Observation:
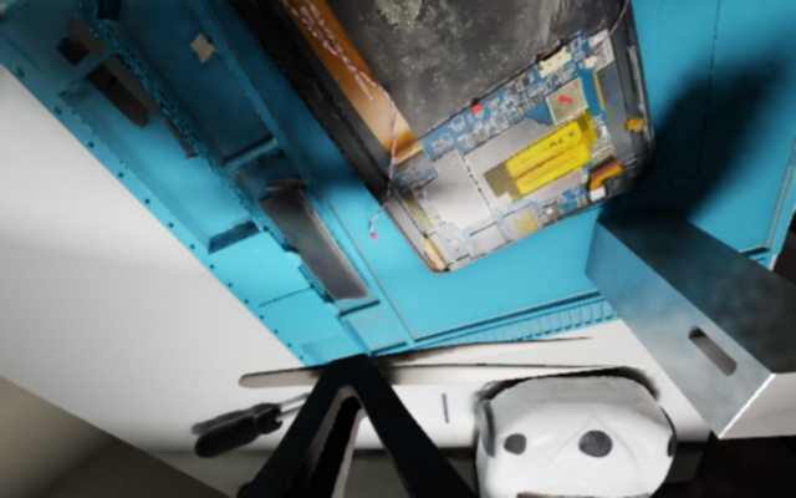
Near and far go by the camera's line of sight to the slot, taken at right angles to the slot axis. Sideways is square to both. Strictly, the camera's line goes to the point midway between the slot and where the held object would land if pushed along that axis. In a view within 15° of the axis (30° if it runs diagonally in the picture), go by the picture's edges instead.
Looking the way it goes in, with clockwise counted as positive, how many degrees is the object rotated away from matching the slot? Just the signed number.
-9
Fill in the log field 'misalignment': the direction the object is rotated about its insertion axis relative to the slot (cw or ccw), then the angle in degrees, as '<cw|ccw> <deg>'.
ccw 9
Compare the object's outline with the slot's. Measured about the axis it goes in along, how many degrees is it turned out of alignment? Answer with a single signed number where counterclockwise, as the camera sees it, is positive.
+9 degrees
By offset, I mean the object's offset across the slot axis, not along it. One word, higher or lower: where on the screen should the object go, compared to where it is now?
lower
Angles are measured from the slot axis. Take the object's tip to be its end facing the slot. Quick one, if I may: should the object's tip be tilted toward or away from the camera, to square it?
Toward
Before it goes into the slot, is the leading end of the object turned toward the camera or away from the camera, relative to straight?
away
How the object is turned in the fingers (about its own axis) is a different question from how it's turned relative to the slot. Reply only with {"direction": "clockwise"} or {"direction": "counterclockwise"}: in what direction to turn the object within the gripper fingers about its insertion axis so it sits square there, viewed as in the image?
{"direction": "clockwise"}
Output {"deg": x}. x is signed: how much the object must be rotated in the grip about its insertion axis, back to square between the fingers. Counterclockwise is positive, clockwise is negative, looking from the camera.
{"deg": -6}
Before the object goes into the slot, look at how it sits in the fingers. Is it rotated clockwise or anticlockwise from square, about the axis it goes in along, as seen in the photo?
It's rotated anticlockwise from square.
